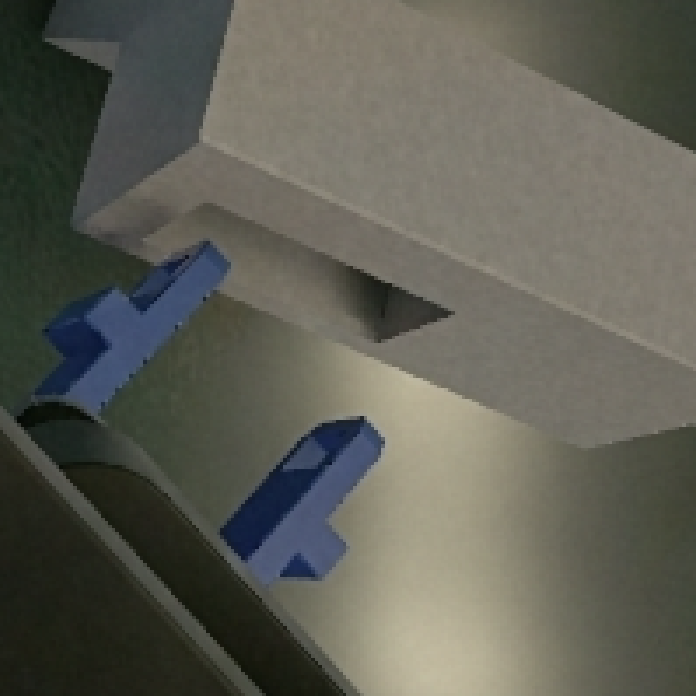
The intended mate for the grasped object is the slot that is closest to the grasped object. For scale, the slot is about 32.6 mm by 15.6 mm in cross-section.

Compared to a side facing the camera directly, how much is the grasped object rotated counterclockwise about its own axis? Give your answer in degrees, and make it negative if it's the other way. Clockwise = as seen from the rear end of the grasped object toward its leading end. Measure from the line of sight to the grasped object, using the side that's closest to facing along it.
-15
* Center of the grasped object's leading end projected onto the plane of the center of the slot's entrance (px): [295, 276]
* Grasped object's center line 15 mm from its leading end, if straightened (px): [250, 472]
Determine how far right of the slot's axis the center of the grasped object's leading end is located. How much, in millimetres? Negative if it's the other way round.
0
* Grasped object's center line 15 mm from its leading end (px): [193, 439]
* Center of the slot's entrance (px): [297, 276]
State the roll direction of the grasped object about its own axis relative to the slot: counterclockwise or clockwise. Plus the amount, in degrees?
0 deg
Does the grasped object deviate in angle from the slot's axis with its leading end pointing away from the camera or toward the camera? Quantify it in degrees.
Away, 7 deg
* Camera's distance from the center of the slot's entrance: 18.7 cm
